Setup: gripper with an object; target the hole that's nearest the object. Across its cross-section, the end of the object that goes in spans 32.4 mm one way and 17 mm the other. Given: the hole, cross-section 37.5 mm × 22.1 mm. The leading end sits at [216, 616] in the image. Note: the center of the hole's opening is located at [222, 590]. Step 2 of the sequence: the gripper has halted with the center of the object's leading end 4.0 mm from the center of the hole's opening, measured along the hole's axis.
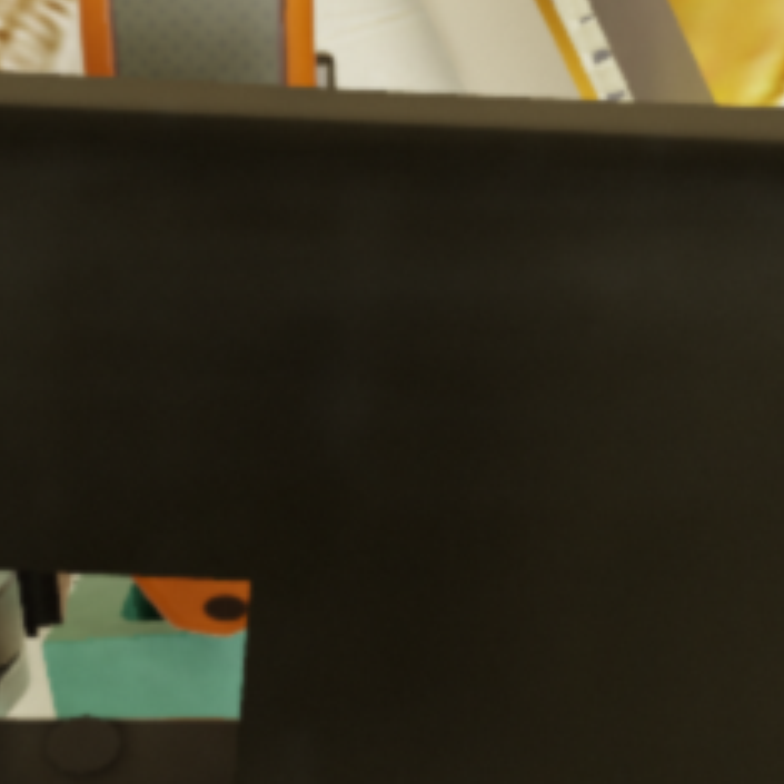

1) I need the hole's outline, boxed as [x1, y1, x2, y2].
[121, 561, 322, 621]
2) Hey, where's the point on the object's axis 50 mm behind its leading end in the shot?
[204, 343]
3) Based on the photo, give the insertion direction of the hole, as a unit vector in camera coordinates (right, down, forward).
[0.15, 0.94, 0.32]
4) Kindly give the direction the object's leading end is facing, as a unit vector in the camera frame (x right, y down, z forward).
[0.06, 0.87, 0.50]
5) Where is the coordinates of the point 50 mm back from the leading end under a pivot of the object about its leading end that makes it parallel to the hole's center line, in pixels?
[174, 329]
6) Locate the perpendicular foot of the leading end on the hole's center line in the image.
[220, 571]
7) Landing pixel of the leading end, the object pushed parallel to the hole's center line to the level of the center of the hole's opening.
[219, 637]
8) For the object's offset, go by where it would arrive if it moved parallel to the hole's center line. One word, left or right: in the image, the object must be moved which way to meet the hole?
right
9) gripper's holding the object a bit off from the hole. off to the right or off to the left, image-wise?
to the left
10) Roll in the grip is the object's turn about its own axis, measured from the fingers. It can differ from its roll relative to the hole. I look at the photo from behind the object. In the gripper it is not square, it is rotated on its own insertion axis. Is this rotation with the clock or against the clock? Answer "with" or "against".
with
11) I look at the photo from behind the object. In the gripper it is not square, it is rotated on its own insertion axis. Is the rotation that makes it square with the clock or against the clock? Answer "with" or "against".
against
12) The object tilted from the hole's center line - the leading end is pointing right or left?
Left
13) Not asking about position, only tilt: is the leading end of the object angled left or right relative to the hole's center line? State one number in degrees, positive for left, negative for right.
5
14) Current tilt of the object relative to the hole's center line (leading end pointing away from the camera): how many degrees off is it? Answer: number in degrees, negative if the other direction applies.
11
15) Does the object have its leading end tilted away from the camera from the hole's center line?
Yes
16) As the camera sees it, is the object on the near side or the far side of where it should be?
the near side
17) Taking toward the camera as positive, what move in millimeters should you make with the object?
-19 mm
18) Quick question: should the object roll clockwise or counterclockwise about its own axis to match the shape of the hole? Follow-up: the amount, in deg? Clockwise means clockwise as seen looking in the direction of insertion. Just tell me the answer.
Clockwise, 1 deg
